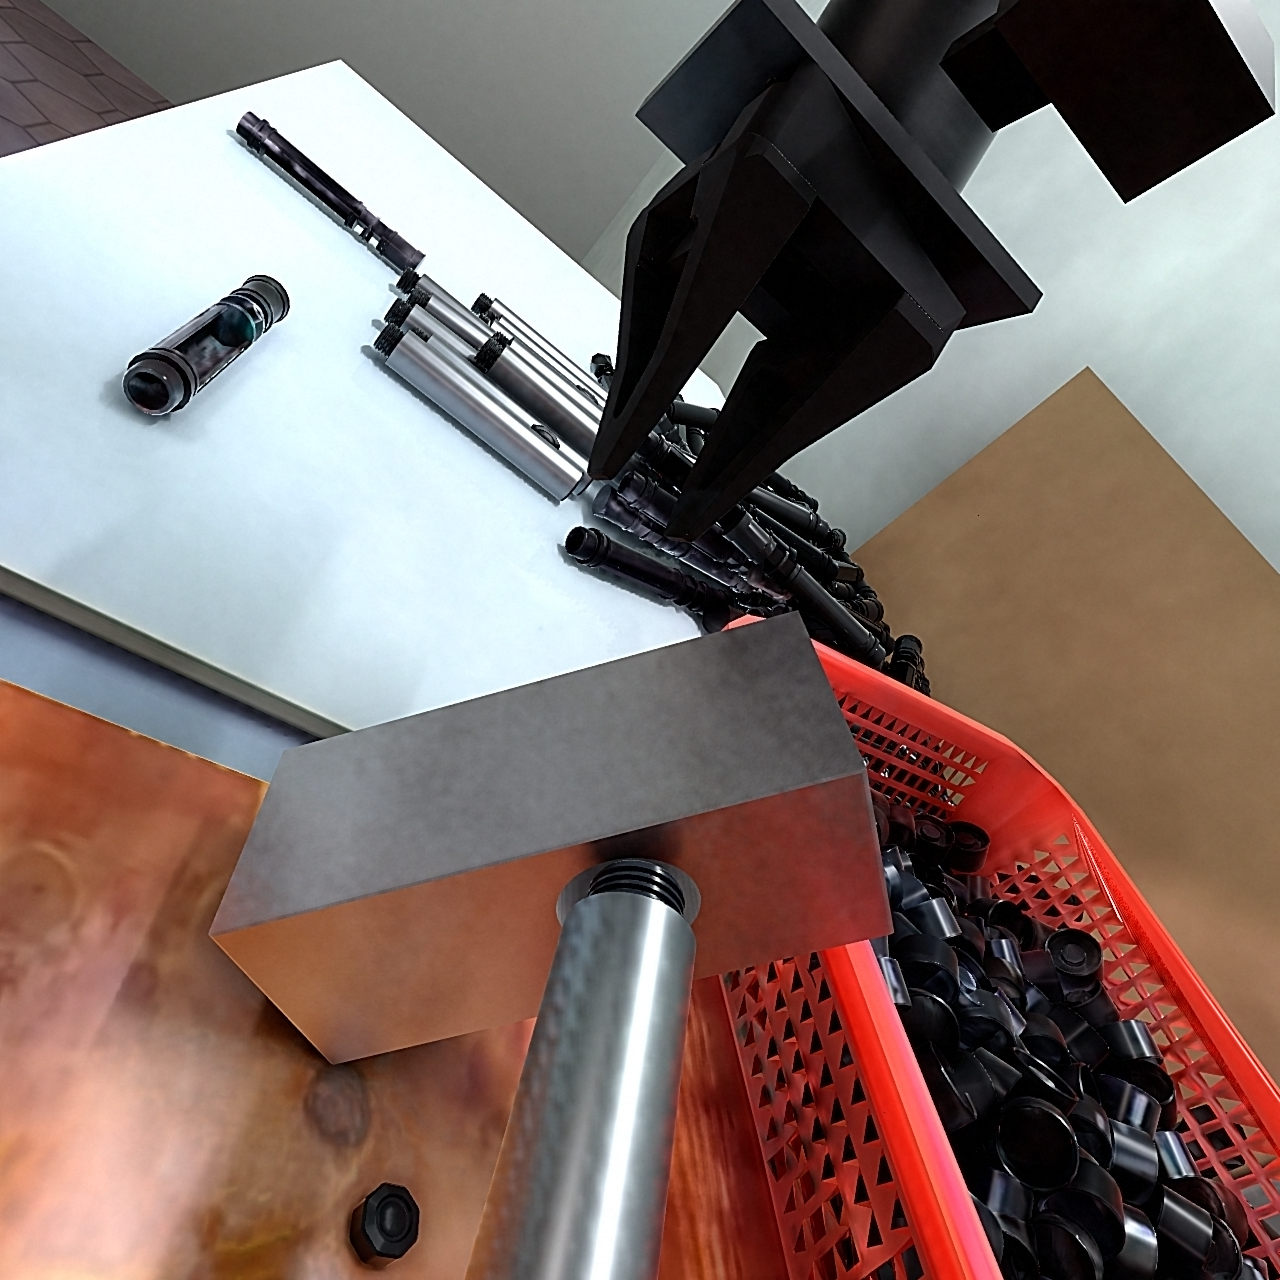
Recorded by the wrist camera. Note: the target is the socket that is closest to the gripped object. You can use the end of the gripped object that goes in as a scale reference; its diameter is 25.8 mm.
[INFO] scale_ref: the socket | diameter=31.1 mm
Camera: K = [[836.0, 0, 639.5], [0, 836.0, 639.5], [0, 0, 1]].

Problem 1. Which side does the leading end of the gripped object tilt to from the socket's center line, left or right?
Right
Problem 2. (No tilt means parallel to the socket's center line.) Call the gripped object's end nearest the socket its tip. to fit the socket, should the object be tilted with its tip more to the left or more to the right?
left
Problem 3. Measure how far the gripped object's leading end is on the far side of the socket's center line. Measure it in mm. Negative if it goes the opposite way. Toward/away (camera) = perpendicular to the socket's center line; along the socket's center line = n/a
-11
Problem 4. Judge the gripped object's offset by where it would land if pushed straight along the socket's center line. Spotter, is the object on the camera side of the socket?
Yes
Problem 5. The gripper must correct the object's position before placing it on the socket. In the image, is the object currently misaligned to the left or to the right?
To the right
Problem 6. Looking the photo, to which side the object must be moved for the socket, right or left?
Left
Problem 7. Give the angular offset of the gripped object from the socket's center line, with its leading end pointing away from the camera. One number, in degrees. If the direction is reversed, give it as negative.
1
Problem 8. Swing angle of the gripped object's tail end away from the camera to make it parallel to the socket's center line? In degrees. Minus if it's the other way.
1
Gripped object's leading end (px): [638, 889]
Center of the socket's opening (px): [628, 907]
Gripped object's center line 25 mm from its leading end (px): [616, 1000]
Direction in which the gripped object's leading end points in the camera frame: [0.15, -0.55, 0.82]
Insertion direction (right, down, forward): [-0.07, -0.56, 0.82]
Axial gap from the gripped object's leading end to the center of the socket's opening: 5 mm
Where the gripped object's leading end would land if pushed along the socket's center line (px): [636, 870]
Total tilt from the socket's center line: 13°
